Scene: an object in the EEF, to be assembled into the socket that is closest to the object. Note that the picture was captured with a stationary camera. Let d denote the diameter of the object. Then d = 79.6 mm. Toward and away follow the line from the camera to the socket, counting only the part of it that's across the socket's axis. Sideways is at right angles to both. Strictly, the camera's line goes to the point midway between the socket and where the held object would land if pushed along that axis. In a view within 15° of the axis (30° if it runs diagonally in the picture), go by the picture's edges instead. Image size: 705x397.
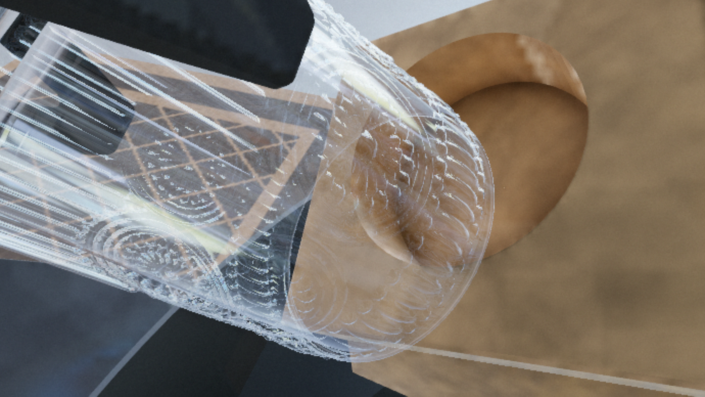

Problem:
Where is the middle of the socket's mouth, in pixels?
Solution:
(451, 140)

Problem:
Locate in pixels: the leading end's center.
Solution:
(375, 223)

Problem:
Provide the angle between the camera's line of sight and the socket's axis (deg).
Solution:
40.6 deg

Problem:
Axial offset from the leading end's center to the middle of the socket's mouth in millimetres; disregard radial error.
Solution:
8 mm

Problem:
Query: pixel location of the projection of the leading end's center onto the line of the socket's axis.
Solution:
(439, 129)

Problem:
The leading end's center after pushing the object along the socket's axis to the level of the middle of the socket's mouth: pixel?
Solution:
(389, 231)

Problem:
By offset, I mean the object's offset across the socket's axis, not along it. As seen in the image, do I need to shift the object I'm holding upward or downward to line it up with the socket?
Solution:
upward

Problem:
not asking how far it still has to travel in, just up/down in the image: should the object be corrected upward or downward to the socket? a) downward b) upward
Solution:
b

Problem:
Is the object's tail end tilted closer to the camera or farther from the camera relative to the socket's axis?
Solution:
Farther

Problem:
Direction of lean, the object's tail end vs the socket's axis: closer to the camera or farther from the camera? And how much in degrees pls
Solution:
Farther, 4.8 deg
